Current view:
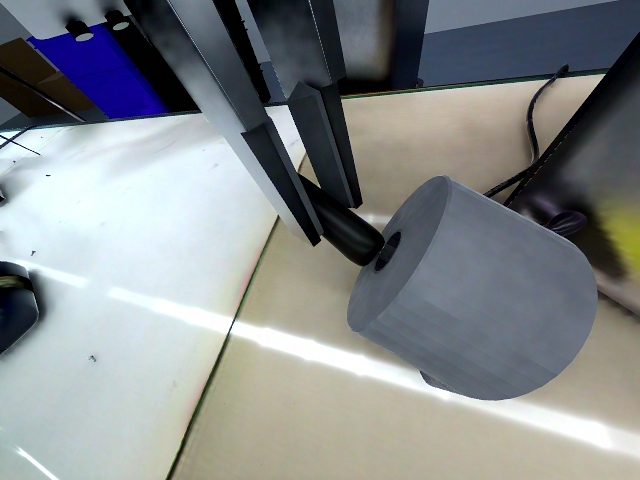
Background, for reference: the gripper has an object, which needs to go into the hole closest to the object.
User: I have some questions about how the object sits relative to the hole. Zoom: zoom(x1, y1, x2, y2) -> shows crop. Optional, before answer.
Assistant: zoom(240, 110, 440, 310)
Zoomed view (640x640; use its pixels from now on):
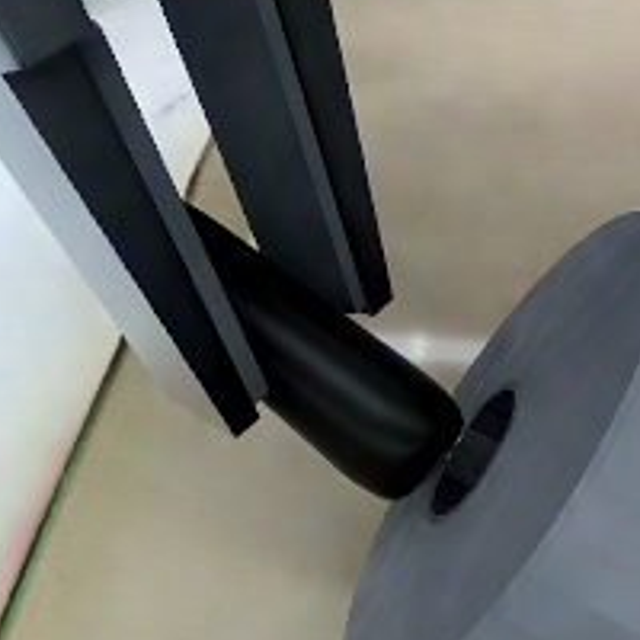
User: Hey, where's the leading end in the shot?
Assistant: (434, 465)
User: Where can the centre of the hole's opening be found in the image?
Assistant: (471, 452)
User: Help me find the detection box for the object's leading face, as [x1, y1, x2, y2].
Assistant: [396, 421, 471, 508]
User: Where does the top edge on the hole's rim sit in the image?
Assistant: (509, 388)
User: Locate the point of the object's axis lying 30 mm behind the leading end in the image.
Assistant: (253, 318)
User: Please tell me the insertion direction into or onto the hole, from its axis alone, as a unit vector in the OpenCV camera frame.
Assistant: [0.87, 0.49, -0.05]
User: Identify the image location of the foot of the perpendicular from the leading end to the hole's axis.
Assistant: (450, 440)
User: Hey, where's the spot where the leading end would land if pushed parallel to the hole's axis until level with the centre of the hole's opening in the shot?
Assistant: (454, 477)
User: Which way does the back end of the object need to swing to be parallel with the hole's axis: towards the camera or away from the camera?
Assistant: towards
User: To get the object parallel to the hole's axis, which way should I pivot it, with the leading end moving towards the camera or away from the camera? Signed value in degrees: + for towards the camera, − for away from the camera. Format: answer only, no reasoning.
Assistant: -19.3
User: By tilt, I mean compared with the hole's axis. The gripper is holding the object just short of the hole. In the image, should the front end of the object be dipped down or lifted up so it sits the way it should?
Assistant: up
